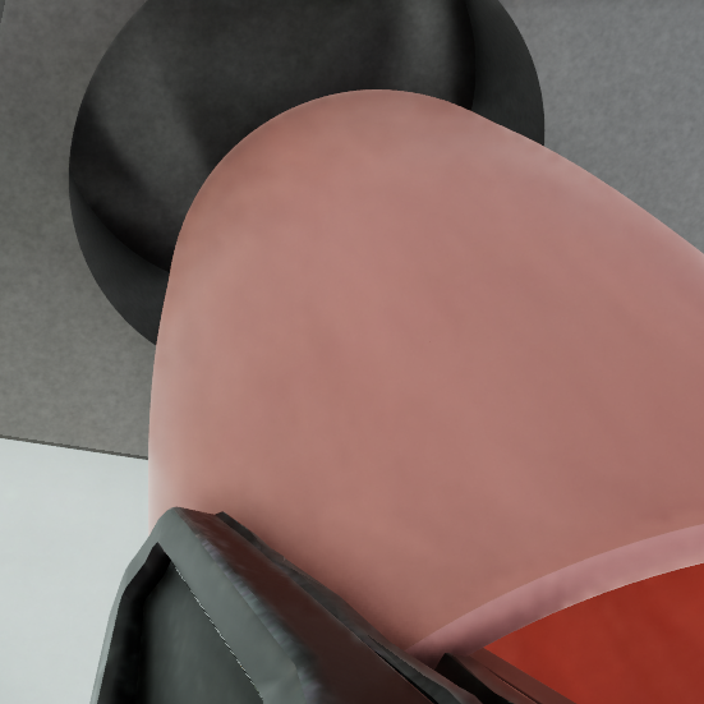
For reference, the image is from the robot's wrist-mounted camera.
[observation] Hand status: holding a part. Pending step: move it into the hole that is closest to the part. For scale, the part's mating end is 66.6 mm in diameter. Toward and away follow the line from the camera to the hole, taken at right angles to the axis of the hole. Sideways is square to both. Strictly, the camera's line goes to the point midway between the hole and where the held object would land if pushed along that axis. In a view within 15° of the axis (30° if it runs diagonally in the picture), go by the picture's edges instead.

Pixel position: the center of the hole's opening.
[313, 179]

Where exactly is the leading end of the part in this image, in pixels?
[354, 260]

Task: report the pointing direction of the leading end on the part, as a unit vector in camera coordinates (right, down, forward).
[-0.19, -0.57, 0.80]

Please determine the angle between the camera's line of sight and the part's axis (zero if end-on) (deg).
32

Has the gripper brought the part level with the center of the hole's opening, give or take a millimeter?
no

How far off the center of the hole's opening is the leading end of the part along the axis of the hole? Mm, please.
7.5 mm

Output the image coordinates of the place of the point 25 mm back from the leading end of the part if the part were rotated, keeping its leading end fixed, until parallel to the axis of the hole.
[401, 348]

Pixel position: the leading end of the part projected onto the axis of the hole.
[325, 201]

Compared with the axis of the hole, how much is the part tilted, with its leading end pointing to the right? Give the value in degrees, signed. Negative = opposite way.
1

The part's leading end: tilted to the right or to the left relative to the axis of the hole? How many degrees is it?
1° right

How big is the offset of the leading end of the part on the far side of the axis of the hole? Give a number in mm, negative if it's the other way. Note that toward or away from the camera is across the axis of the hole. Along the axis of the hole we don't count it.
11.0
